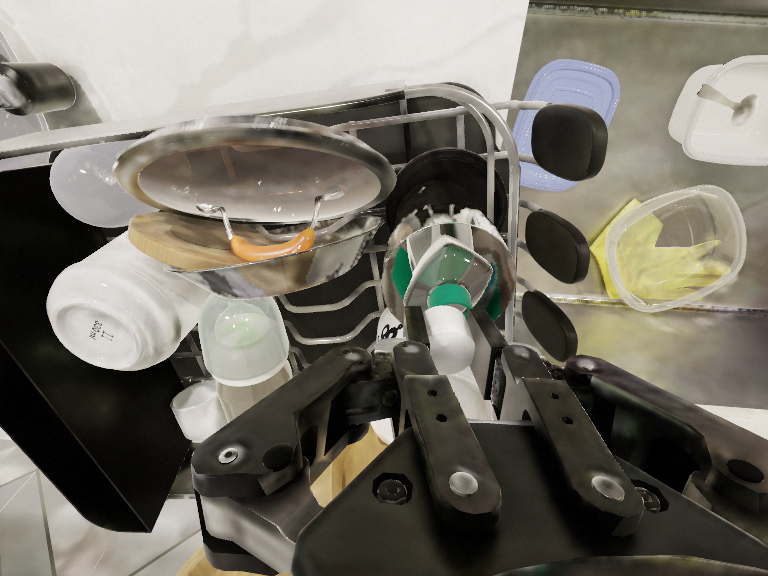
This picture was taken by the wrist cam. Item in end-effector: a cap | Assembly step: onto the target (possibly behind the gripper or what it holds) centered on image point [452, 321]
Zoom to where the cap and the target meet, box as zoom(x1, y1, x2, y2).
zoom(390, 280, 510, 400)
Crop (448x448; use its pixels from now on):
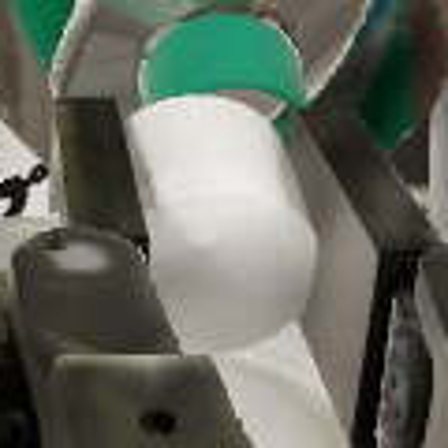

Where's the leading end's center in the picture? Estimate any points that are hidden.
(189, 178)

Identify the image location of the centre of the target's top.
(233, 153)

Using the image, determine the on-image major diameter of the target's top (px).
171 px

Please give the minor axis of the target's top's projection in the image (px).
137 px

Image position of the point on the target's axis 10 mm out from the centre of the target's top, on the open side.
(241, 205)

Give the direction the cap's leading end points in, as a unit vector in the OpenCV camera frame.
[-0.02, -0.49, 0.87]

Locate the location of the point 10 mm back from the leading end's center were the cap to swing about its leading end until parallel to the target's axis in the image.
(195, 232)

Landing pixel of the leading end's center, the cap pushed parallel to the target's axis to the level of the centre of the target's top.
(187, 161)

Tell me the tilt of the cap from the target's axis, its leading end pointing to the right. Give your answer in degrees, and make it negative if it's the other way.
-5

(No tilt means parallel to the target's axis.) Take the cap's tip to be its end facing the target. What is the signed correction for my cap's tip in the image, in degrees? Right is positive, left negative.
5°

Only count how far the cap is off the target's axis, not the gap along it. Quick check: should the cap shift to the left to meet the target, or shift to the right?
It should shift to the right.

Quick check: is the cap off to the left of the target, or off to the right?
It's off to the left.
